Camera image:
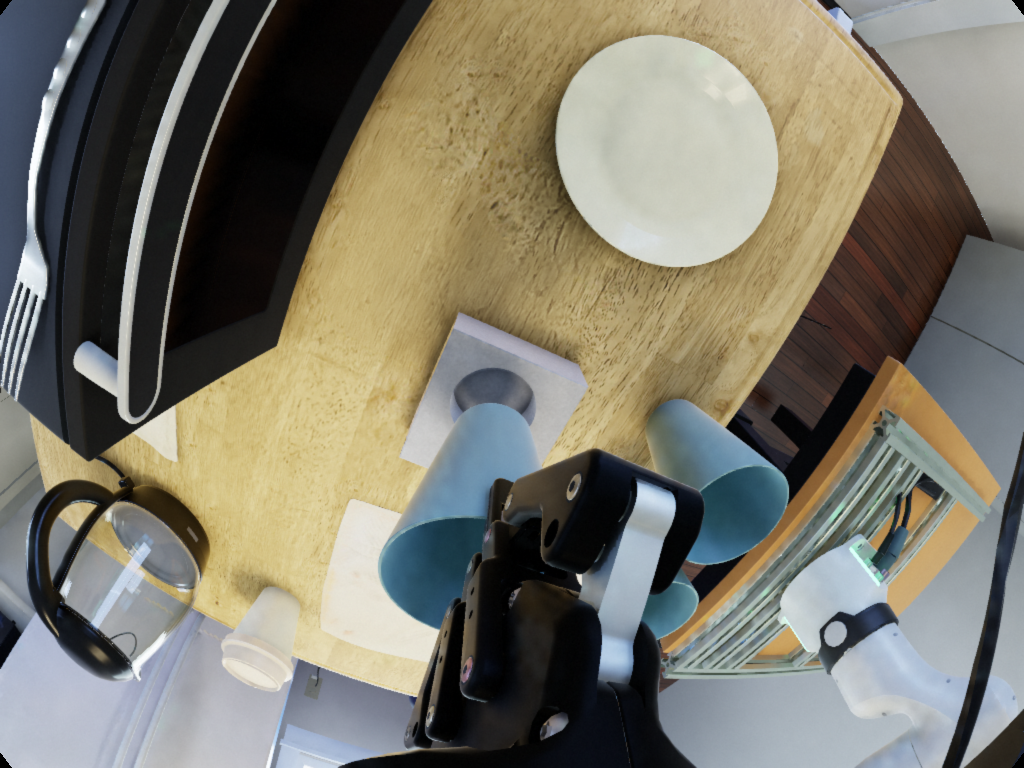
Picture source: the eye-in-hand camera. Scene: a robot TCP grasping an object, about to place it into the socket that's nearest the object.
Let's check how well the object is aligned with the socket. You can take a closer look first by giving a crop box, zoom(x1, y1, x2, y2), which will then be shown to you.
zoom(360, 340, 630, 610)
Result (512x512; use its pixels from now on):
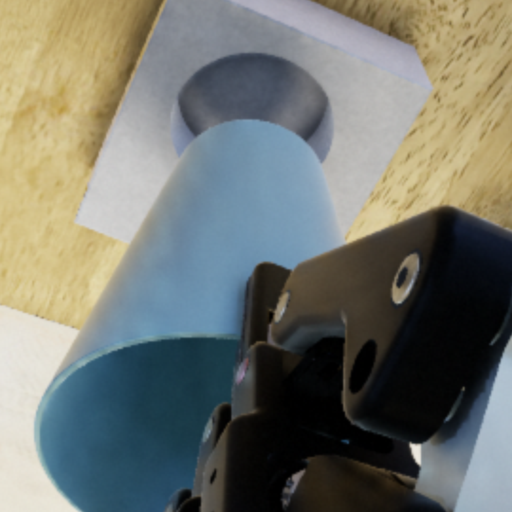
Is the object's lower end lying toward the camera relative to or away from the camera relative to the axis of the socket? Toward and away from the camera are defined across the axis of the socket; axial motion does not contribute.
away
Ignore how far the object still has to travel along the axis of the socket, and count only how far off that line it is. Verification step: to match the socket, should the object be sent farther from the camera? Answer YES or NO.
NO
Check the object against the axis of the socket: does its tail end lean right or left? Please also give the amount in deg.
left, 3°
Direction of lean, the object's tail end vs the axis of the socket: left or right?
left
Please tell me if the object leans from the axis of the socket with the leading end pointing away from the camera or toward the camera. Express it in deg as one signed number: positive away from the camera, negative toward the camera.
-1
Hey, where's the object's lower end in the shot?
[250, 183]
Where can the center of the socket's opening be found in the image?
[252, 128]
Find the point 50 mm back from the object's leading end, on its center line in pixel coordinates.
[240, 269]
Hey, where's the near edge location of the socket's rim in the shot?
[253, 52]
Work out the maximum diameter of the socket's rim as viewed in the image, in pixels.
163 px
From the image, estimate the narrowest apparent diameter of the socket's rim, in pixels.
144 px
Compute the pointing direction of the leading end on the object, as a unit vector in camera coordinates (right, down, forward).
[0.02, -0.42, 0.91]
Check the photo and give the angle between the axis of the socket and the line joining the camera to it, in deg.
28°
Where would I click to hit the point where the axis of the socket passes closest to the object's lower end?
[251, 158]
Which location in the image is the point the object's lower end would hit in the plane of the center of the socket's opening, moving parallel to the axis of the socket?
[250, 152]
